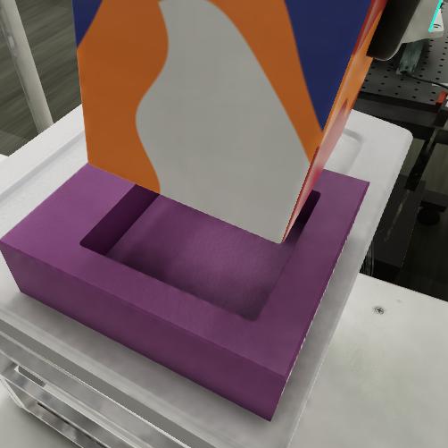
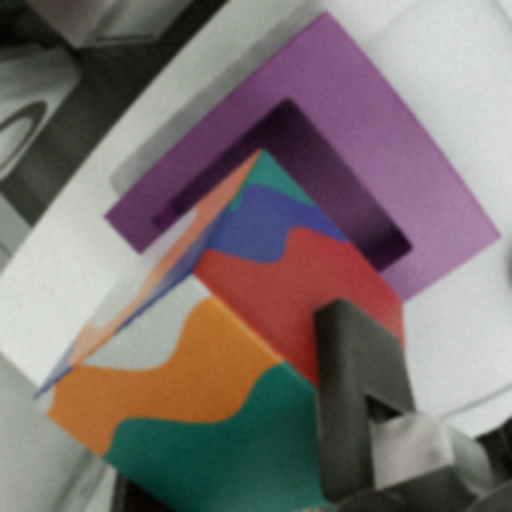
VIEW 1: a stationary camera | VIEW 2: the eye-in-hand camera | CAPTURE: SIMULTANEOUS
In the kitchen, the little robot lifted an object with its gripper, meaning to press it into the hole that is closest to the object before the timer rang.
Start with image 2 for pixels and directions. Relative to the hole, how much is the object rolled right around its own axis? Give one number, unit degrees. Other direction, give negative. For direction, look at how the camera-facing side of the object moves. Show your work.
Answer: Across its leading end, its midline runs from (186, 211) to (325, 347)
Matched to the hole, that would run from (187, 211) to (324, 348)
So it's rolled about 1° left
So: -1
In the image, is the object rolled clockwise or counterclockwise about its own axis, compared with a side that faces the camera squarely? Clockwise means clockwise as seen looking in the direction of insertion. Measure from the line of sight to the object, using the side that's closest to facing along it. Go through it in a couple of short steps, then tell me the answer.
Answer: Across its leading end, its midline runs from (186, 211) to (325, 347)
Square to the camera, that would run from (164, 251) to (355, 316)
So it's rolled about 31° clockwise
So: clockwise
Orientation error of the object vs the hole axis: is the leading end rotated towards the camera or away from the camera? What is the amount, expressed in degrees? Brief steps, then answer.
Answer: If it were straight, the object would be seen about 30° from end-on
It's seen about 36° from end-on
Its back end leans 36 - 30 = 6° away from the camera, so its leading end points towards the camera
So: towards, 6 deg
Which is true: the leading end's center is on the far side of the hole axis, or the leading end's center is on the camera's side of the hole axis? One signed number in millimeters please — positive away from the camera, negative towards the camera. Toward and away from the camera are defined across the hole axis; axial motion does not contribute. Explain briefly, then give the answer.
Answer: Image 2: leading end at (259, 284), hole at (278, 233)
Image 1: leading end at (222, 150), hole at (205, 217)
Let g be the gap along the axis, d the offset away from image 2's camera, and s the offset to the right in image 2
s ≈ -0.5 mm
In image 2 it looks 15.0 mm out along the axis: 0.41 g + 0.91 d = 15.0
In image 1 it looks 19.9 mm out along the axis: 0.73 g + 0.07 d + 0.68 s = 19.9
Solving: g = 27.3 mm, d = 4.2 mm
So: +4.2
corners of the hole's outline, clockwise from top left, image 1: (172, 146), (322, 192), (254, 322), (77, 244)
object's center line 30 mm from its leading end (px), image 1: (241, 44)
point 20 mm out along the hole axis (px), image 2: (269, 260)
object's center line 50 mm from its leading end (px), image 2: (213, 420)
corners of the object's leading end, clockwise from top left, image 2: (126, 266), (263, 145), (404, 300), (257, 385)
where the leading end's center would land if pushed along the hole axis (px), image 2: (273, 243)
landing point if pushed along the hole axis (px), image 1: (217, 217)
